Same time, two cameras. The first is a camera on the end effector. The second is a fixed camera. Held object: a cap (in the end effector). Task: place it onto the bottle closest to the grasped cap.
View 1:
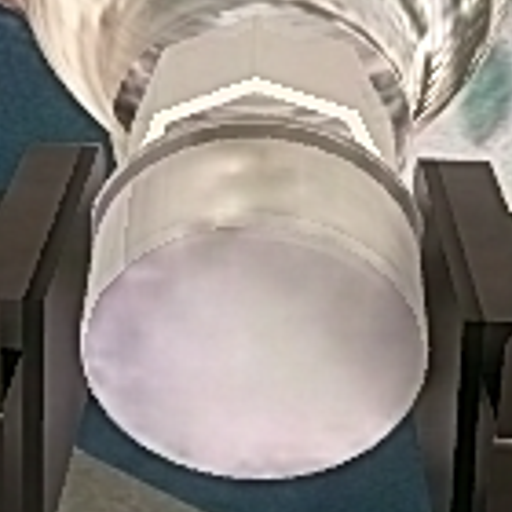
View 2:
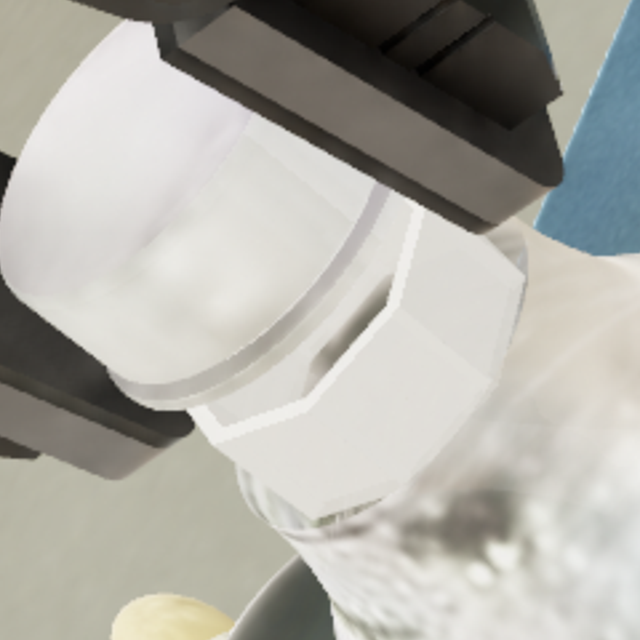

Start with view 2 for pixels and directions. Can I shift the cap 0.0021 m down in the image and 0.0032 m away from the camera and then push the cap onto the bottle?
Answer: No. That move goes the wrong way. Move the cap 0.0021 m down in the image and 0.0032 m towards the camera. Then slide it straight on.
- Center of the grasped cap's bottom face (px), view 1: [256, 250]
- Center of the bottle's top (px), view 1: [259, 192]
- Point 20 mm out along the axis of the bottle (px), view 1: [256, 346]
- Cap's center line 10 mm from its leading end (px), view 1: [253, 327]
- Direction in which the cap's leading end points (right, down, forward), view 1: [0.04, -0.47, 0.88]
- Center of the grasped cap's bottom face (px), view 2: [264, 232]
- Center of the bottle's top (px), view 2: [297, 295]
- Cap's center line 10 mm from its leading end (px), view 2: [170, 156]
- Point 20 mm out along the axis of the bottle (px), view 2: [104, 144]
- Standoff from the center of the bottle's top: 0.0037 m
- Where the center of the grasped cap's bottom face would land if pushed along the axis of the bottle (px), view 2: [299, 260]
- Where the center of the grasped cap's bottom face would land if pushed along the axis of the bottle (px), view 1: [256, 224]

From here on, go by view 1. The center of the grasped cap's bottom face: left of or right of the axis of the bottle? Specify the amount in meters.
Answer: Left, 0.0002 m
